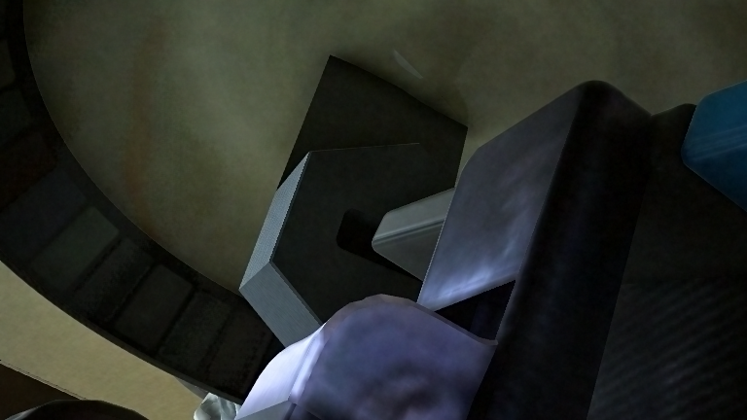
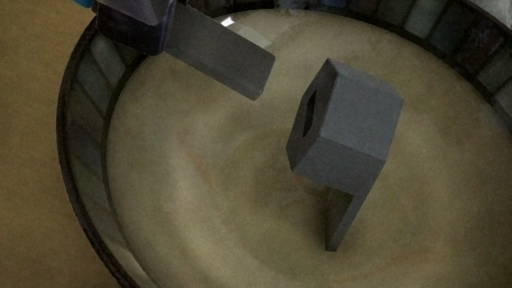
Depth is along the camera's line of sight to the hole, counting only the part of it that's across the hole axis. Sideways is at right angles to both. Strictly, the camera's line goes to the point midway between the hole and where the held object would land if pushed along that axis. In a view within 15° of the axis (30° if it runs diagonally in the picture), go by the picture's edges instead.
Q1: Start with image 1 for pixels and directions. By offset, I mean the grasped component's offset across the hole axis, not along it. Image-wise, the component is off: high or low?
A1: Low
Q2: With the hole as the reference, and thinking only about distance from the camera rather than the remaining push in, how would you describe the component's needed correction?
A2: Further from the camera
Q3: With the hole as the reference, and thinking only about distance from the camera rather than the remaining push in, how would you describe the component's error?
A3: Closer to the camera than the target
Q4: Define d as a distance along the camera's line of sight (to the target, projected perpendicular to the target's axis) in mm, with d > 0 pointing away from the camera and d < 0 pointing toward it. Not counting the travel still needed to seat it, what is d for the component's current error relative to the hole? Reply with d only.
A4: -5.9
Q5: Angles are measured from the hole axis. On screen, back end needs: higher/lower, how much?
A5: Higher, 8°
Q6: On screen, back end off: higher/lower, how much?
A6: Lower, 8°
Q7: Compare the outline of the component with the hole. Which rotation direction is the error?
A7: Clockwise
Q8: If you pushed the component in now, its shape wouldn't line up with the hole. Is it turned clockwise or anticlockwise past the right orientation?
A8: It's turned clockwise past it.
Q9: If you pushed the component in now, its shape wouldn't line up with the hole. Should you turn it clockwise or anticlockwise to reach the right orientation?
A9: Turn it anticlockwise.
